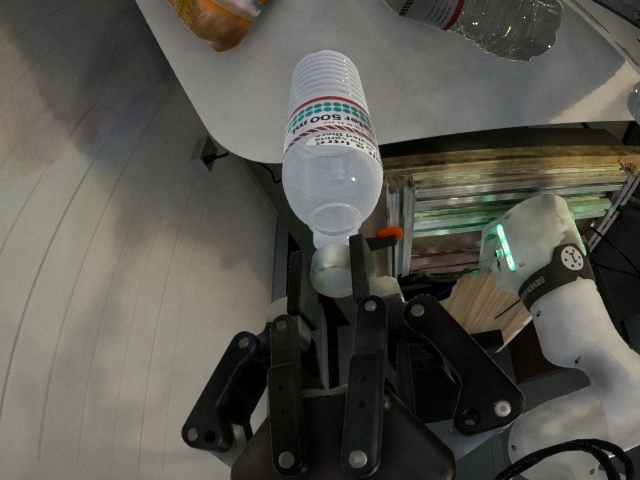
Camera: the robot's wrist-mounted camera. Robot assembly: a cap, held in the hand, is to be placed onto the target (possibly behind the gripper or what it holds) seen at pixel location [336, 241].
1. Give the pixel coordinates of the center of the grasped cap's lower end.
(337, 262)

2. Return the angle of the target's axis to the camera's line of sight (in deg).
55 degrees

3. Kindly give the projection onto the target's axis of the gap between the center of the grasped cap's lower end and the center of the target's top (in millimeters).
9.3 mm

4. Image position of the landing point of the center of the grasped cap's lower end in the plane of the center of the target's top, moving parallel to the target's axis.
(336, 247)

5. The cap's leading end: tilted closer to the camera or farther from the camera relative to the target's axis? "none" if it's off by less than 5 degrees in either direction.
farther

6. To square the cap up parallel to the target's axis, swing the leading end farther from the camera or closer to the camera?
closer

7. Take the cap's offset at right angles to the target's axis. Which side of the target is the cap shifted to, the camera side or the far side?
The far side, 5.7 mm.

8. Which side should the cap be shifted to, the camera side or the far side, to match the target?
The camera side, 5.7 mm.

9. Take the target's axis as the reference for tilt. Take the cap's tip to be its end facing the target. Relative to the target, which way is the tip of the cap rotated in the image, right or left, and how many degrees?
Right, 4 degrees

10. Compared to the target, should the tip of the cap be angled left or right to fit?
Left.
